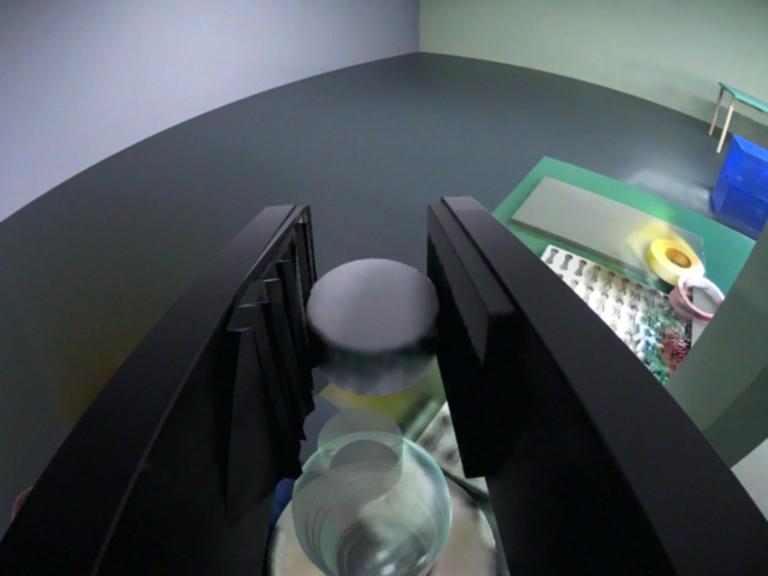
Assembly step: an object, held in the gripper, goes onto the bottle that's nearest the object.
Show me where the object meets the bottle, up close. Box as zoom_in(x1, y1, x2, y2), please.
zoom_in(260, 230, 520, 490)
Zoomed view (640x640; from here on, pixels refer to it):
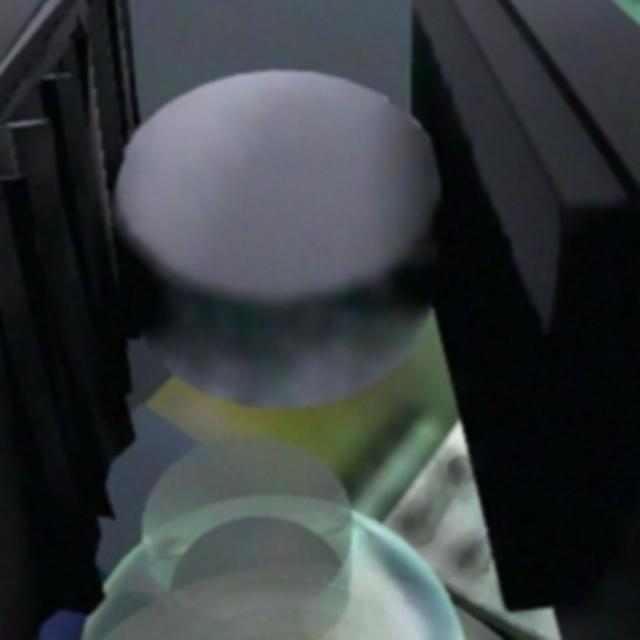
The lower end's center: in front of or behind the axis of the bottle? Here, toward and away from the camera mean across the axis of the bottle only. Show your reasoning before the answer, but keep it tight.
Lower end at [282, 288], bottle at [246, 524]
Gap along the axis ≈ 30.1 mm
Pushed straight on, it lands at [293, 465]
Its miss has a component of 53.3 px away from the viewer
Scale that way ≈ 8.24 px/mm
Offset = 53.3 / 8.24 = 6.5 mm
Answer: Behind
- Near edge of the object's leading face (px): [299, 415]
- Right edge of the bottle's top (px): [353, 512]
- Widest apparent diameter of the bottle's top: 211 px
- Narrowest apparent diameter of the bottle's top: 185 px
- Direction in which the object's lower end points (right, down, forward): [0.01, 0.73, 0.68]
